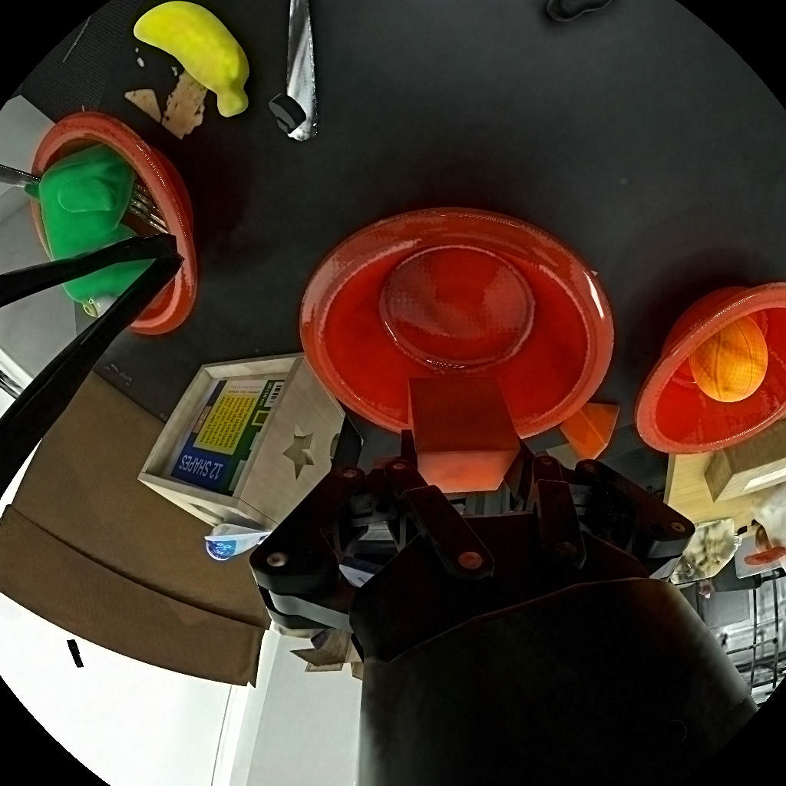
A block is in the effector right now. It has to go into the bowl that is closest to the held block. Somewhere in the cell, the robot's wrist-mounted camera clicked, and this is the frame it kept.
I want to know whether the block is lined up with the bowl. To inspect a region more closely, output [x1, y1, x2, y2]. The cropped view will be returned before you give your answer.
[240, 130, 670, 560]
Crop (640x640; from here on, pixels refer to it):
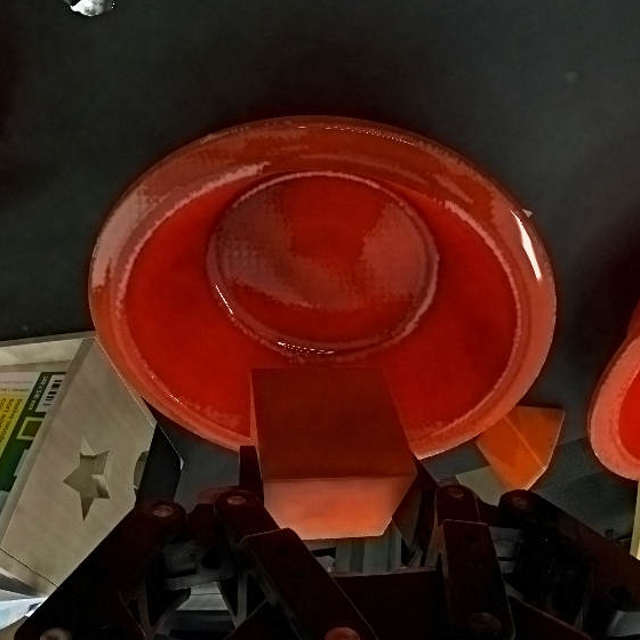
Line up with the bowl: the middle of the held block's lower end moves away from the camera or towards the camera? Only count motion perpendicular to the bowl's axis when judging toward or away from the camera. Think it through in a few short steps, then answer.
Leading end at (311, 406), bowl at (314, 353)
Gap along the axis ≈ 13.2 mm
Pushed straight in, it lands at (314, 380)
Its miss has a component of 26.5 px away from the camera
Scale that way ≈ 1.71 px/mm
Offset = 26.5 / 1.71 = 15.5 mm
=> Towards
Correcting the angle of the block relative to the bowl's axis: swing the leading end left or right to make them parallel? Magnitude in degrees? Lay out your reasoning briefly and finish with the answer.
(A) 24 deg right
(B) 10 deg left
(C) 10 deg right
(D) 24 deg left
Leading end at (311, 406)
30 mm back along its center line: (319, 476)
If it were straight, that would be at (304, 476)
The difference has a component of 15.0 px right
At about 2.89 px/mm, that's 15.0 / 2.89 = 5.2 mm
Its back end leans asin(5.2 / 30) = 10° that way, so its leading end points left
=> C
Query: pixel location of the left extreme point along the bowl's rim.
(123, 337)
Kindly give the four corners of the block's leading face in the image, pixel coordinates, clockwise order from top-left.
(250, 365), (383, 364), (359, 439), (250, 442)
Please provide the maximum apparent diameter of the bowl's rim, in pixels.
397
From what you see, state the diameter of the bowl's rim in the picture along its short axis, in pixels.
284
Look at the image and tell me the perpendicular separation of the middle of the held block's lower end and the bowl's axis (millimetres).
15.5
